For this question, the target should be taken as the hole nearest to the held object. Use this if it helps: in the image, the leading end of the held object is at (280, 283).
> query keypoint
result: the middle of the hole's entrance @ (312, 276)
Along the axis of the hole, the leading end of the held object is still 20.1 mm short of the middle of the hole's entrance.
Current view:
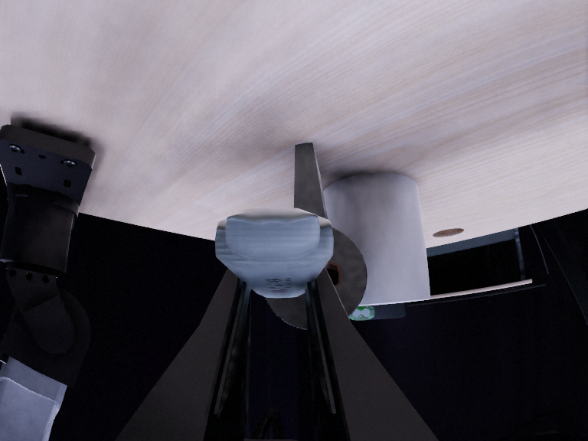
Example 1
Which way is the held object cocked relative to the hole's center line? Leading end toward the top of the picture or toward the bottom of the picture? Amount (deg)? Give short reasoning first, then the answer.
Leading end at (280, 283)
50 mm back along its center line: (277, 261)
If it were straight, that would be at (243, 268)
The difference has a component of 7.0 px toward the top of the picture
At about 3.36 px/mm, that's 7.0 / 3.36 = 2.1 mm
Its rear end leans asin(2.1 / 50) = 2° that way, so its leading end points toward the bottom of the picture
Final answer: down, 2°
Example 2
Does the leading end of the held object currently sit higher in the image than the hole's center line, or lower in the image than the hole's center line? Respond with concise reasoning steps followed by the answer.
Leading end at (280, 283), hole at (312, 276)
Gap along the axis ≈ 20.1 mm
Pushed straight in, it lands at (289, 287)
Its miss has a component of 10.4 px toward the bottom of the picture
Scale that way ≈ 1.91 px/mm
Offset = 10.4 / 1.91 = 5.4 mm
Final answer: lower
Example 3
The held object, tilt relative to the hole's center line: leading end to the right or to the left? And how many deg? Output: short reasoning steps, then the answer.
Leading end at (280, 283)
50 mm back along its center line: (277, 261)
If it were straight, that would be at (243, 268)
The difference has a component of 33.3 px to the right
At about 3.26 px/mm, that's 33.3 / 3.26 = 10.2 mm
Its rear end leans asin(10.2 / 50) = 12° that way, so its leading end points to the left
Final answer: left, 12°
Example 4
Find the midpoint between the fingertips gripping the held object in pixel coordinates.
(279, 271)
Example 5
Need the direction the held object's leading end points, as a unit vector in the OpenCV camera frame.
[-0.02, 0.34, 0.94]
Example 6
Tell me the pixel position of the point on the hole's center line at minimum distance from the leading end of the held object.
(307, 271)
